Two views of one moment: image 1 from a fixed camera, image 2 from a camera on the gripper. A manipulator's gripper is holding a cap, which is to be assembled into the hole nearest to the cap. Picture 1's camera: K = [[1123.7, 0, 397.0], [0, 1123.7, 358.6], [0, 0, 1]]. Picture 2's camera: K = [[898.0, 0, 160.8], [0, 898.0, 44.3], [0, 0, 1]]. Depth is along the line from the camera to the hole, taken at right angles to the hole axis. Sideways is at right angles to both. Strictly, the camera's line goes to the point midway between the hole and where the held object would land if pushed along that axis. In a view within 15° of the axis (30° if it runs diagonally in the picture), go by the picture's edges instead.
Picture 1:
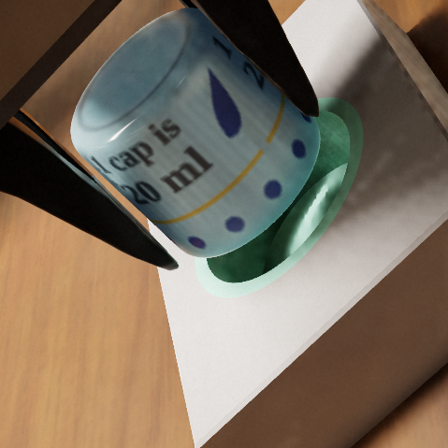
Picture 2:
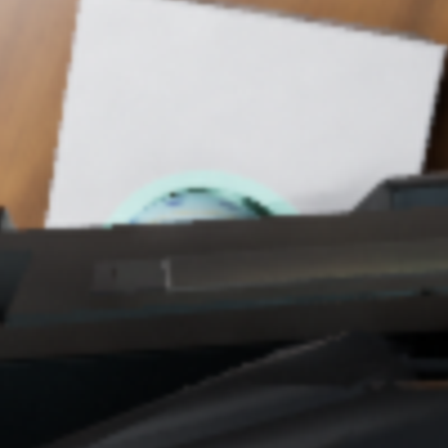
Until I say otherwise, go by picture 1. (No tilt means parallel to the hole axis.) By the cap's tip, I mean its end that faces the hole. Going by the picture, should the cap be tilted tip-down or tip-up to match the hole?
tip-up

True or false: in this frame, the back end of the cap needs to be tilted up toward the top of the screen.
False

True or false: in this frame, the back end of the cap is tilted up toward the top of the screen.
True

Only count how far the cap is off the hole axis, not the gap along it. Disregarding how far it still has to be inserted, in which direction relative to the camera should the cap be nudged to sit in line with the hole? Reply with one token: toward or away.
toward

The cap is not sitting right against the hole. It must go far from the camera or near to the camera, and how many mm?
Near to the camera, by 2 mm.

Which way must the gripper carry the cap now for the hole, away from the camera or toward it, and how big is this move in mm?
Toward the camera, 2 mm.

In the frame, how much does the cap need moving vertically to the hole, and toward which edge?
1 mm, toward the top edge

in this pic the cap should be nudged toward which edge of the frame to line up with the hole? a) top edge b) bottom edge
a
